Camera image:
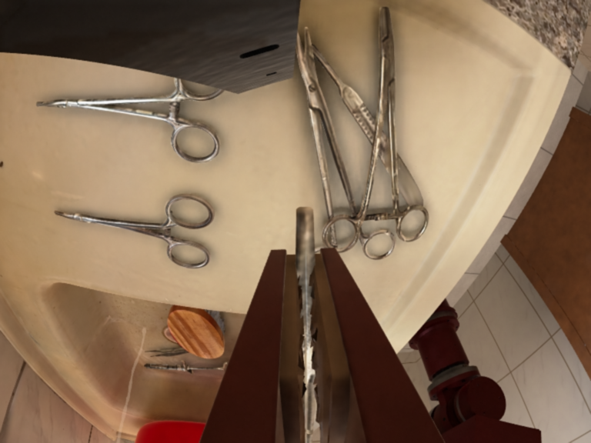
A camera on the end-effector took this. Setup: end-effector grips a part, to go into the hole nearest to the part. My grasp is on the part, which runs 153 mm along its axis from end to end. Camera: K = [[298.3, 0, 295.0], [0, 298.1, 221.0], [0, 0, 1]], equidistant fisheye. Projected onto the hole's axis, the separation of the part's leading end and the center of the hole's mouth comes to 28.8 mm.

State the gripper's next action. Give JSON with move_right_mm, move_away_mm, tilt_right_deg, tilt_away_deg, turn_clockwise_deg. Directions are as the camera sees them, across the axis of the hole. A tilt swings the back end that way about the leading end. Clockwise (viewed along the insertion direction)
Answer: {"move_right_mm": 0.0, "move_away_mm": 2.2, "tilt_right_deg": 13, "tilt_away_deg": -7, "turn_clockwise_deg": 0}
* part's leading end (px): x=304, y=207
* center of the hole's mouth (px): x=259, y=51
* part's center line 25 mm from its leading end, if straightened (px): x=333, y=313
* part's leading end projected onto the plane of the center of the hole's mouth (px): x=258, y=48
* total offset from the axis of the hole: 2 mm
